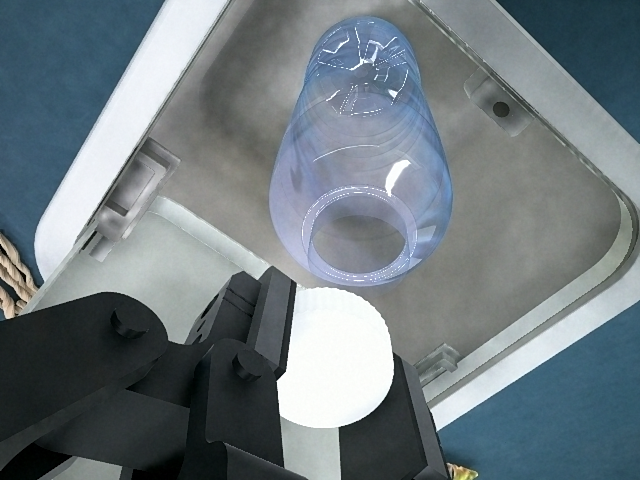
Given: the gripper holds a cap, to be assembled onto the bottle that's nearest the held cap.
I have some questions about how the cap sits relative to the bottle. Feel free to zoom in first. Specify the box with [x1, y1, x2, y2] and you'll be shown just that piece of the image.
[130, 130, 480, 480]
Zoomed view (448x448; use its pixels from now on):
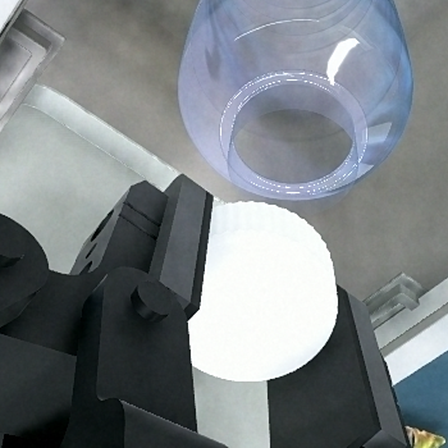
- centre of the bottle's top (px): (292,138)
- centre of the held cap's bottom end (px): (247,276)
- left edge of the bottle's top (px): (218,134)
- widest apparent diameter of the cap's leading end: 171 px
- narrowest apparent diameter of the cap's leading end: 145 px
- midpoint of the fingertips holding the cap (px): (240,291)
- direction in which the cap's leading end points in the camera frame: [0.01, -0.38, 0.93]
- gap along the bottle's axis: 26 mm
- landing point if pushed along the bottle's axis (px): (255,191)
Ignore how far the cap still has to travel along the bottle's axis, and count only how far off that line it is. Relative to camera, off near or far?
Far
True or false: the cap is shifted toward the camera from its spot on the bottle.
False
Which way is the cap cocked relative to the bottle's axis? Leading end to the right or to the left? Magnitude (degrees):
left, 3.2 degrees
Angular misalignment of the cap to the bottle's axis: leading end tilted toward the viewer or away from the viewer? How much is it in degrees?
away, 10.8 degrees
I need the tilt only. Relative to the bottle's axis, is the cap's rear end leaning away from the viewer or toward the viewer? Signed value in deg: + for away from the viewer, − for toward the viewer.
-10.8
